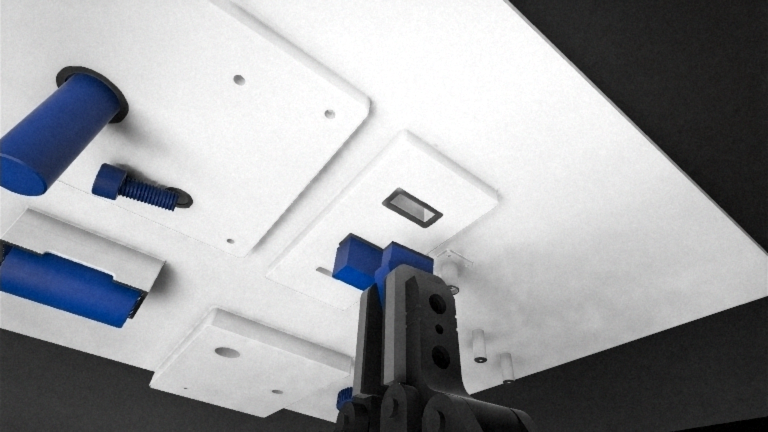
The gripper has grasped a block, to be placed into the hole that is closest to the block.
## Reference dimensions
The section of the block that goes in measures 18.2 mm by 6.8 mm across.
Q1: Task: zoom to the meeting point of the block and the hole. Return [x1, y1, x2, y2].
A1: [350, 180, 460, 290]
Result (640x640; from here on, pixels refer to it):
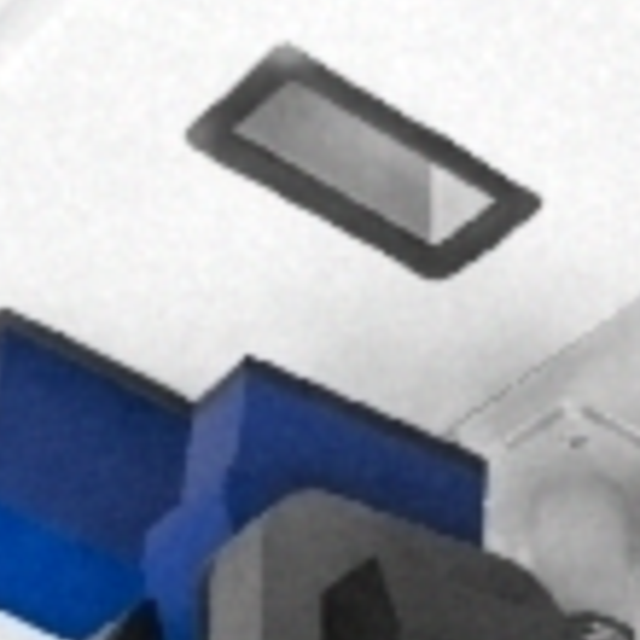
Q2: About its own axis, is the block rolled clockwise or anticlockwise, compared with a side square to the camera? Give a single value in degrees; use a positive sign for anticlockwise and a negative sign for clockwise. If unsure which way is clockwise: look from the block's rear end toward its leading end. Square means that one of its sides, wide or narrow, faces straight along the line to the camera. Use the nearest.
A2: -30
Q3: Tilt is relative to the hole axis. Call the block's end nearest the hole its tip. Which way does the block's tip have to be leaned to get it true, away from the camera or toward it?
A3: Away
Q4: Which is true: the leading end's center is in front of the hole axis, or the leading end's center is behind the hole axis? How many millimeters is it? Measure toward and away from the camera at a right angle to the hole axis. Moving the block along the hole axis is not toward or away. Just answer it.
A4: 0.1 mm in front
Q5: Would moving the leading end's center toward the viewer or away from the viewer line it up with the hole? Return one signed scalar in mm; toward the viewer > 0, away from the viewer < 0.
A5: -0.1
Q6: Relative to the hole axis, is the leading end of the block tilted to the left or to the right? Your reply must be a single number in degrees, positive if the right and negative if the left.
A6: 3
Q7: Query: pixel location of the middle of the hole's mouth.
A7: (365,170)
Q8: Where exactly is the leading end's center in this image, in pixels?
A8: (341,430)
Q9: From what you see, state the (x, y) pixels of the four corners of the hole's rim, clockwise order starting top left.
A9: (224,135), (291,77), (504,204), (435,256)
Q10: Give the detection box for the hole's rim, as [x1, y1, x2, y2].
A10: [224, 77, 504, 256]
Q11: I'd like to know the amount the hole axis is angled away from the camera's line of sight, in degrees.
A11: 46
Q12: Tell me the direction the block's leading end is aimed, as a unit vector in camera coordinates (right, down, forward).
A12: [0.11, -0.77, 0.63]
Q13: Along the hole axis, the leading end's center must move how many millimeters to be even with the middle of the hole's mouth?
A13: 23.2 mm
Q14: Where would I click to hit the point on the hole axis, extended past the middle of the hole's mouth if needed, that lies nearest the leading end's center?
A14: (358,432)
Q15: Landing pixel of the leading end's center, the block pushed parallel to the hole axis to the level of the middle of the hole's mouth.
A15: (350,168)
